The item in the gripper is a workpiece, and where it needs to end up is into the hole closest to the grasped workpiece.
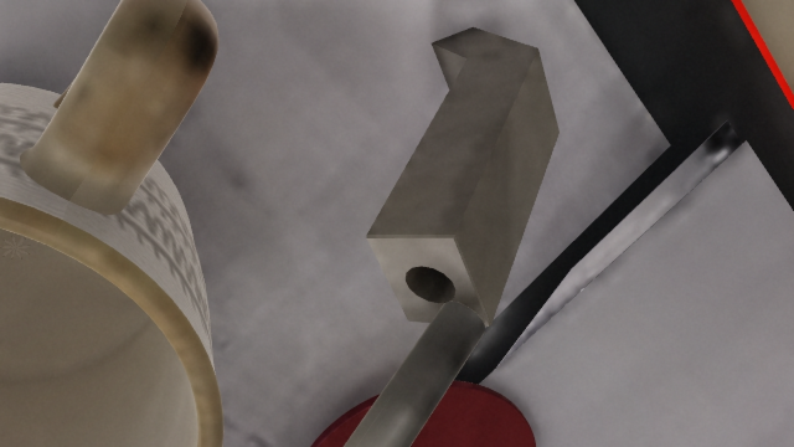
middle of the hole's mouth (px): (430, 285)
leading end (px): (466, 315)
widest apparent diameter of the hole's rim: 53 px
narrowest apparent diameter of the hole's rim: 32 px
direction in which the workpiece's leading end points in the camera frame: [0.56, -0.71, 0.43]
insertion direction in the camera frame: [0.36, -0.67, 0.65]
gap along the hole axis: 3 mm
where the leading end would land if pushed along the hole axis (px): (470, 304)

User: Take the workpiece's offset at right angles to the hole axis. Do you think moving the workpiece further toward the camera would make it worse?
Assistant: No

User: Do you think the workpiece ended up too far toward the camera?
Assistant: No

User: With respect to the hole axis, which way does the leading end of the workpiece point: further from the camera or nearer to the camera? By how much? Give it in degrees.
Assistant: nearer, 13 degrees

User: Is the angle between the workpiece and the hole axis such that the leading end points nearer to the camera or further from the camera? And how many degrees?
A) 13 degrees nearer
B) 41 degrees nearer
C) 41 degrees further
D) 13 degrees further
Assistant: A

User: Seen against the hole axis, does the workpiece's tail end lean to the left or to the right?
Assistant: left
